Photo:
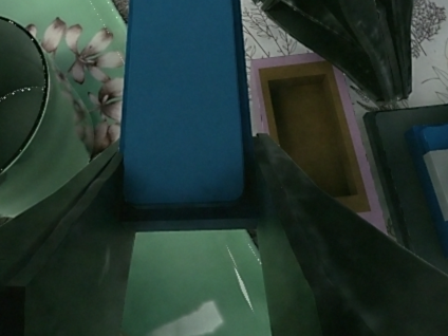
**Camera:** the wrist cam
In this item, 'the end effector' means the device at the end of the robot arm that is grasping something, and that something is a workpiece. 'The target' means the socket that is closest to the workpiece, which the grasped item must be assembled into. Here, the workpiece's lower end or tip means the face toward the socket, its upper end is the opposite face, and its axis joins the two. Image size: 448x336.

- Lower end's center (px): [192, 111]
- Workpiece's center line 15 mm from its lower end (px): [186, 91]
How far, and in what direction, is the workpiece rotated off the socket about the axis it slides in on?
4 degrees clockwise
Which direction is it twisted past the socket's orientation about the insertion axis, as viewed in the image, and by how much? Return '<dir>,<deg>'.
clockwise,4
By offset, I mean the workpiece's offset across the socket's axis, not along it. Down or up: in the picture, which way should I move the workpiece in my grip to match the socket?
up
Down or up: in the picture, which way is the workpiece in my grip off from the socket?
down
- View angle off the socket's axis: 18°
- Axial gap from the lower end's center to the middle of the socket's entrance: 11.49 cm
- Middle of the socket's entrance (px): [309, 133]
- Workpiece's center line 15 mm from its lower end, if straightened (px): [186, 92]
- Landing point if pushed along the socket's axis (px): [212, 184]
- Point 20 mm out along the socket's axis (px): [315, 122]
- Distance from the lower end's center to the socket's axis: 5.81 cm
